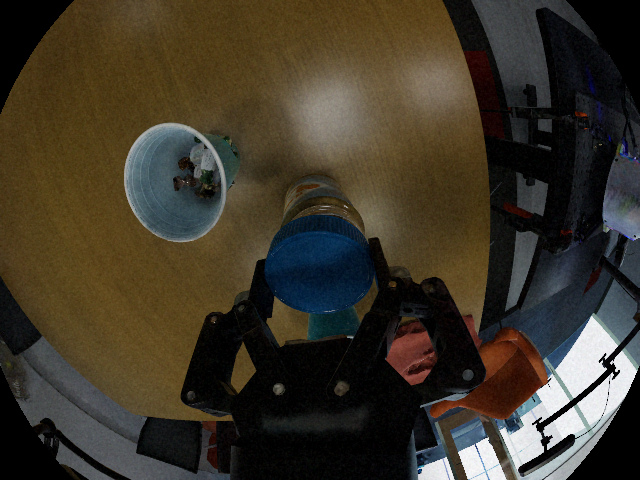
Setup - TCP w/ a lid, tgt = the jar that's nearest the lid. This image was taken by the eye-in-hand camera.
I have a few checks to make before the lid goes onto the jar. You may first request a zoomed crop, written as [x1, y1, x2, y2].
[220, 160, 410, 350]
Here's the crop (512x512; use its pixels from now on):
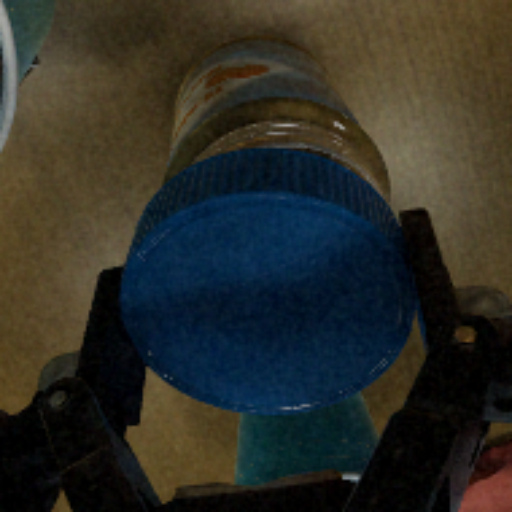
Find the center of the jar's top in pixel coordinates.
(284, 245)
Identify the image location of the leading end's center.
(268, 271)
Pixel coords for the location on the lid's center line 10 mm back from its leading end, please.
(267, 295)
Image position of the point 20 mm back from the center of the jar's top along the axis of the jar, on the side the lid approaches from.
(292, 284)
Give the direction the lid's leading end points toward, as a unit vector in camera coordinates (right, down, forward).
[0.02, -0.54, 0.84]
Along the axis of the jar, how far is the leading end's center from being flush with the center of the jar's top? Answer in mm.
18 mm
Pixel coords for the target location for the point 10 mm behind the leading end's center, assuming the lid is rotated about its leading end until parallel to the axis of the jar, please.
(271, 292)
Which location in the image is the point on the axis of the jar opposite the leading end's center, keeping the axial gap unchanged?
(291, 280)
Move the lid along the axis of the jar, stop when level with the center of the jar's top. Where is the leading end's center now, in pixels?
(263, 236)
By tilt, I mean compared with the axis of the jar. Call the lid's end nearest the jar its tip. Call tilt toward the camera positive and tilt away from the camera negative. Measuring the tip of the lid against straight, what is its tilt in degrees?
+4°
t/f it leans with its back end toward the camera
false
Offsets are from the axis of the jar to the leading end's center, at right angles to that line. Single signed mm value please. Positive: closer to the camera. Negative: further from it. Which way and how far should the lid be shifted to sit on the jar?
-4
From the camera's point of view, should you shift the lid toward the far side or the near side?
The far side
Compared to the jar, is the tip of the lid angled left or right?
Right.
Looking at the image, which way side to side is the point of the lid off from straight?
Right
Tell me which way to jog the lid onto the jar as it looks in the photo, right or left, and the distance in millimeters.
Right, 6 millimeters
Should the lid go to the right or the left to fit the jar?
It should go to the right.
